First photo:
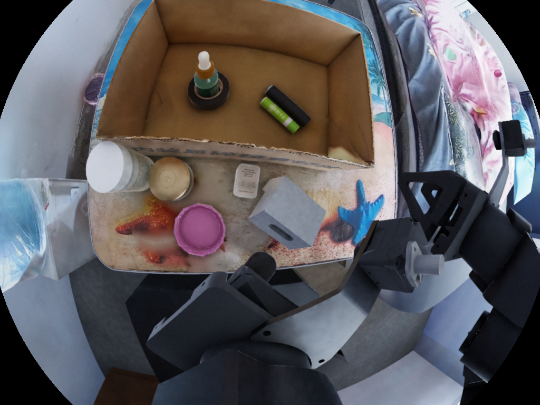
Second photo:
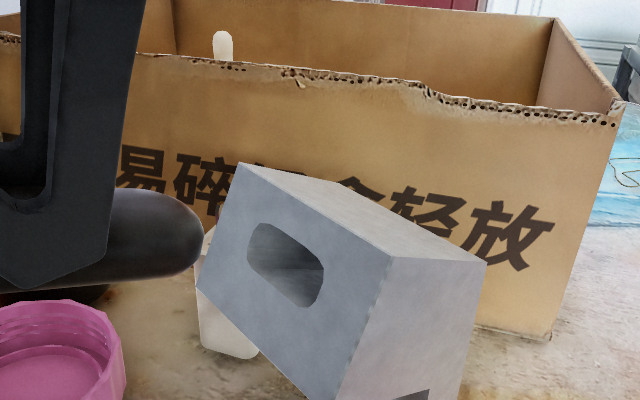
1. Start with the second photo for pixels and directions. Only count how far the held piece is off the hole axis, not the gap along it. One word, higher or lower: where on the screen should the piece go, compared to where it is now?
lower
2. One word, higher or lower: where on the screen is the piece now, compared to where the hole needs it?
higher
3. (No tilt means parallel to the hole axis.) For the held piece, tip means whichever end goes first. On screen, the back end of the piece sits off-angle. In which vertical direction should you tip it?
Up
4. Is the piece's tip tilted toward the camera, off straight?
Yes.
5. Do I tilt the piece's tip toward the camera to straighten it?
No.
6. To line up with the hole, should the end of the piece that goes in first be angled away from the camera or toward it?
away
